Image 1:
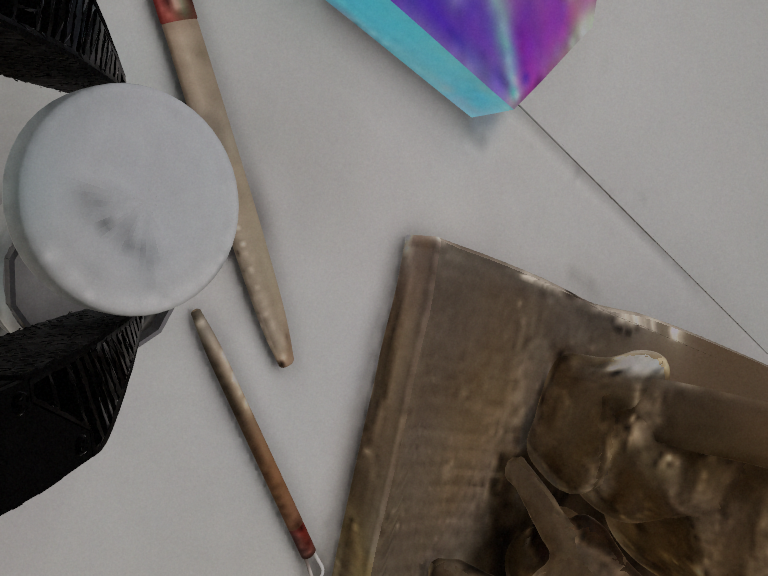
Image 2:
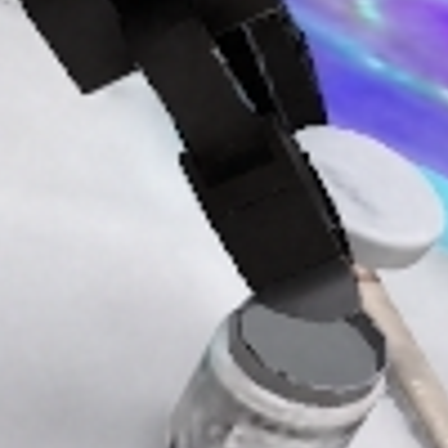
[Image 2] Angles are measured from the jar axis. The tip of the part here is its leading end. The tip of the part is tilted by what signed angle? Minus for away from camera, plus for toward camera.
+4°
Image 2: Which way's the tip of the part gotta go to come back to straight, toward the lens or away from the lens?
Away
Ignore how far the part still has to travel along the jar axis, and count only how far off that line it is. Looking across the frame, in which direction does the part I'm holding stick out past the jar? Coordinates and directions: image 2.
To the left.
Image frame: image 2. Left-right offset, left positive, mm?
12.9 mm
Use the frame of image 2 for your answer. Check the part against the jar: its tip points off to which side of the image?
Left
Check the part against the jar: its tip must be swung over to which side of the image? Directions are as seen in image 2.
Right
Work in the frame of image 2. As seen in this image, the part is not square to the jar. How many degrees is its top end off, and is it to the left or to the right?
7 degrees, to the right
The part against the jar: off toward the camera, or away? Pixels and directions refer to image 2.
away
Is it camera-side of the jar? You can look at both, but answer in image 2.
No.
